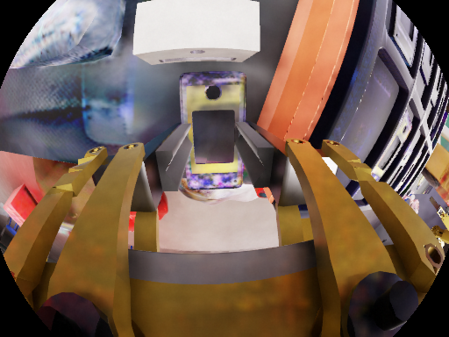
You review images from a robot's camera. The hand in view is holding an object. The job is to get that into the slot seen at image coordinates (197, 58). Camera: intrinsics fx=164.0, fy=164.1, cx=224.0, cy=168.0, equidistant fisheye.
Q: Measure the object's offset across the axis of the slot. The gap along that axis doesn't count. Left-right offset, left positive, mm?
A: -12 mm
